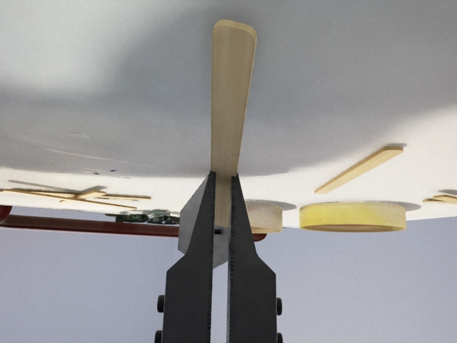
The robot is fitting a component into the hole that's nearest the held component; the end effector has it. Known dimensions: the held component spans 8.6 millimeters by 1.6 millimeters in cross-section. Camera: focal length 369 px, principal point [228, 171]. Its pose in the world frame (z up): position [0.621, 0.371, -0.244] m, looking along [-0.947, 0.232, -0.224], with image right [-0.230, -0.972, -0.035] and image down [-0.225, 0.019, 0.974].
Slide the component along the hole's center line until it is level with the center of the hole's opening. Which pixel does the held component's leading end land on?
[218, 228]
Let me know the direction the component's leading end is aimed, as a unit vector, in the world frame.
[-0.93, 0.26, 0.25]
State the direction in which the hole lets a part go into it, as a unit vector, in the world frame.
[-0.96, 0.27, 0.00]
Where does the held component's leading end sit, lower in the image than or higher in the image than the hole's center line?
Higher
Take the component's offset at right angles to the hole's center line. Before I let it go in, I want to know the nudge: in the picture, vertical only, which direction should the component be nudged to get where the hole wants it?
Down
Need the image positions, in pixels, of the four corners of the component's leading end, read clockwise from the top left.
[211, 220], [228, 224], [227, 228], [210, 223]
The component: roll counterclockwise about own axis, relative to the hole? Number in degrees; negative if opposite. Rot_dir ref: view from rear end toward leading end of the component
-14
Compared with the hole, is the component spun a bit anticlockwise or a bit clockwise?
clockwise
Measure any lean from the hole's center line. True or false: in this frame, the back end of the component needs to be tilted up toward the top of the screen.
False
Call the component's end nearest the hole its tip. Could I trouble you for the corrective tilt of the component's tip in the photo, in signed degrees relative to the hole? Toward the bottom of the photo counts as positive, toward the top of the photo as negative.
-14°
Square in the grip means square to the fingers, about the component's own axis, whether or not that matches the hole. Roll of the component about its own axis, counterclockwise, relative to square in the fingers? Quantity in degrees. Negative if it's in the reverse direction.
-15
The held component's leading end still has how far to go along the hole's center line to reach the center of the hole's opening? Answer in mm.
Hard to tell from nearly end-on: probably 10 to 31 mm. A look from the side would help.
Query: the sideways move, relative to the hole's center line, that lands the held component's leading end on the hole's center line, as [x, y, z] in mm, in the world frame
[1.0, 3.5, 1.9]
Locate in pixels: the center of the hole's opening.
[211, 231]
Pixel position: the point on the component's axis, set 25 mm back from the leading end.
[221, 203]
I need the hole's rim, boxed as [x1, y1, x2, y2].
[202, 228, 220, 234]
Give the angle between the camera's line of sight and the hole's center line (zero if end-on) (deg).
4 degrees
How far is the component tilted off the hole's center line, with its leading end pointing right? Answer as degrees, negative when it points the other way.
0
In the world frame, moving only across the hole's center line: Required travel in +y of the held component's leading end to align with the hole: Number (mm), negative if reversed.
+3.5
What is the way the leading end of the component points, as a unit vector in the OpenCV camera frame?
[-0.05, 0.46, 0.89]
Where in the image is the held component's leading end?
[219, 224]
